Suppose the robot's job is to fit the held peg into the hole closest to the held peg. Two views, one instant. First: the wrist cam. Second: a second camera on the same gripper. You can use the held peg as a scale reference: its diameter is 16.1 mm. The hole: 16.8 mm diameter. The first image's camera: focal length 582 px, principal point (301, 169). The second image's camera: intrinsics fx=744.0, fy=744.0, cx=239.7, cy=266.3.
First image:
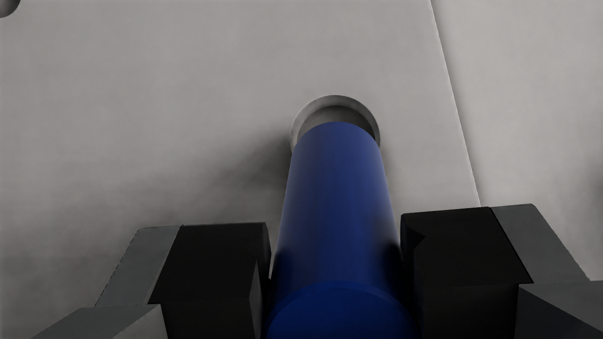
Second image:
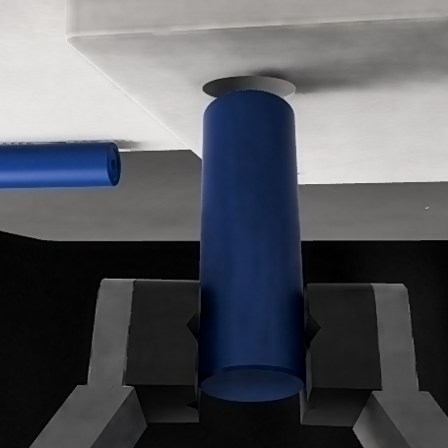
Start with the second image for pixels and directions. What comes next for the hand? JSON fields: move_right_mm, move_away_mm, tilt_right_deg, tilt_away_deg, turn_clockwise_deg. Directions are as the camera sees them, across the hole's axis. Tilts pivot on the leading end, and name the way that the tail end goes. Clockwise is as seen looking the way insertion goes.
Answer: {"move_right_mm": 0.0, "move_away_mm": 4.8, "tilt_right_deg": -1, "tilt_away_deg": 25, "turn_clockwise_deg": 0}
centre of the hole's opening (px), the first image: (334, 139)
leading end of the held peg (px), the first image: (336, 163)
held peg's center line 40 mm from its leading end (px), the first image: (338, 297)
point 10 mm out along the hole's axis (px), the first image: (333, 134)
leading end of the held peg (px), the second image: (248, 117)
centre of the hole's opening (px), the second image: (249, 90)
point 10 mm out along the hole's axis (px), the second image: (249, 144)
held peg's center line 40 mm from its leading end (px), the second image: (251, 329)
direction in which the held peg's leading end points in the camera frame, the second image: [-0.01, -0.89, 0.45]
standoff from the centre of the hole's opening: 6.3 mm
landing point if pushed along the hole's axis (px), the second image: (248, 82)
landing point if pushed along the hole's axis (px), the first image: (336, 164)
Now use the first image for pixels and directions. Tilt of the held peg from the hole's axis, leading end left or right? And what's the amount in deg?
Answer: left, 1 degree
